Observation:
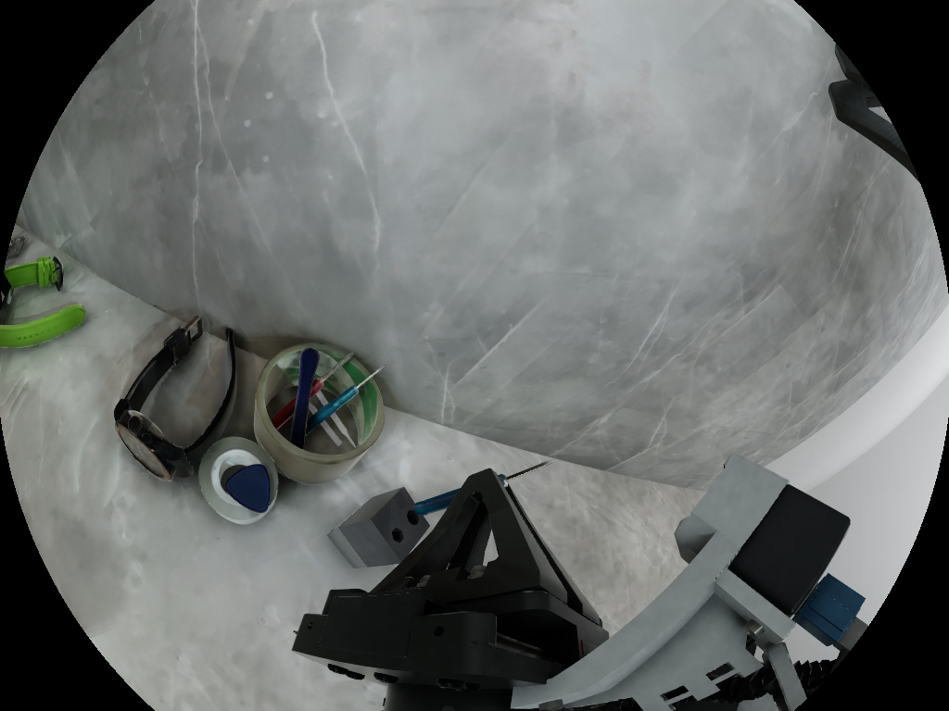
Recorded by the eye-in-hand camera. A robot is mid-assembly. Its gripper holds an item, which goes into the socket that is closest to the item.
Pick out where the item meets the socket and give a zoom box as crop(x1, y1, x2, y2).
crop(360, 450, 460, 550)
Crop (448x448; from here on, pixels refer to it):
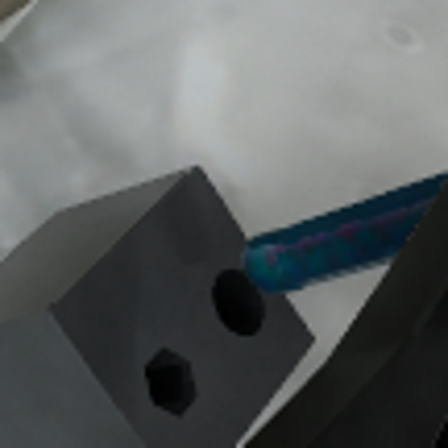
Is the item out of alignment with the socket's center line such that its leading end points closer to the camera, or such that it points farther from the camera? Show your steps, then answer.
If it were straight, the item would be seen about 49° from end-on
It's seen about 53° from end-on
Its rear end leans 53 - 49 = 4° farther from the camera, so its leading end points closer to the camera
Answer: Closer
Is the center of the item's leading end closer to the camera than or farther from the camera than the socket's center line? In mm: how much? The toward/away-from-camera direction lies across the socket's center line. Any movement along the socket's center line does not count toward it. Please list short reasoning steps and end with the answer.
Leading end at [254, 268], socket at [238, 303]
Gap along the axis ≈ 7.3 mm
Pushed straight in, it lands at [211, 280]
Its miss has a component of 19.0 px closer to the camera
Scale that way ≈ 5.32 px/mm
Offset = 19.0 / 5.32 = 3.6 mm
Answer: Closer, 3.6 mm
